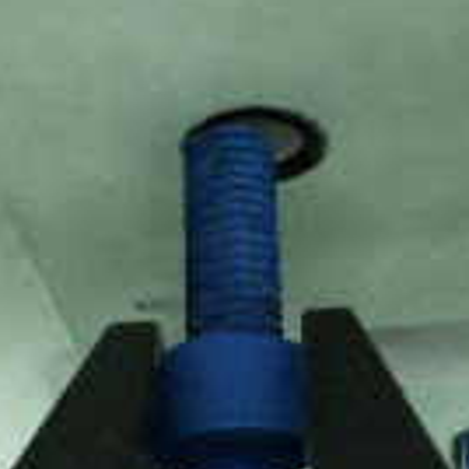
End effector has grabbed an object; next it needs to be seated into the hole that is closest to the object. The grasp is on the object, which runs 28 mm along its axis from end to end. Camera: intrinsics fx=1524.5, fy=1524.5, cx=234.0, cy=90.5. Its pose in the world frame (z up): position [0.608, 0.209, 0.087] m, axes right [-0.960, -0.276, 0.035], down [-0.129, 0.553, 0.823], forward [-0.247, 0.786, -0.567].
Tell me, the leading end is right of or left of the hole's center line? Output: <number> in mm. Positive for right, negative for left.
-2
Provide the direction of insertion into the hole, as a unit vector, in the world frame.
[0.00, 0.00, -1.00]
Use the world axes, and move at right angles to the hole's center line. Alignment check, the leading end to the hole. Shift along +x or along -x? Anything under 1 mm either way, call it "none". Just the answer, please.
-x
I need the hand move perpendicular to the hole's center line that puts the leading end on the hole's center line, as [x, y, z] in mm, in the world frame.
[-2.7, 1.0, 0.0]
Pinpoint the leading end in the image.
(228, 149)
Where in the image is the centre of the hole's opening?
(254, 147)
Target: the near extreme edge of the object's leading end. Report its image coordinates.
(227, 124)
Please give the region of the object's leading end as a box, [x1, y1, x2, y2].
[182, 124, 274, 173]
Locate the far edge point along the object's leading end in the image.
(230, 173)
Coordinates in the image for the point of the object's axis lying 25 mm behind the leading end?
(237, 424)
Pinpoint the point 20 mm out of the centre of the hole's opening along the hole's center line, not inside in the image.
(265, 357)
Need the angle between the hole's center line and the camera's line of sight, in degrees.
58 degrees
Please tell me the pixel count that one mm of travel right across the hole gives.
11.4
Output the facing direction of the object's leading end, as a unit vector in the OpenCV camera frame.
[-0.03, -0.82, 0.57]
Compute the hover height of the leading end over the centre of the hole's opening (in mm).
1 mm
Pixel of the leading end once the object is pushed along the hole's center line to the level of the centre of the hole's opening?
(228, 137)
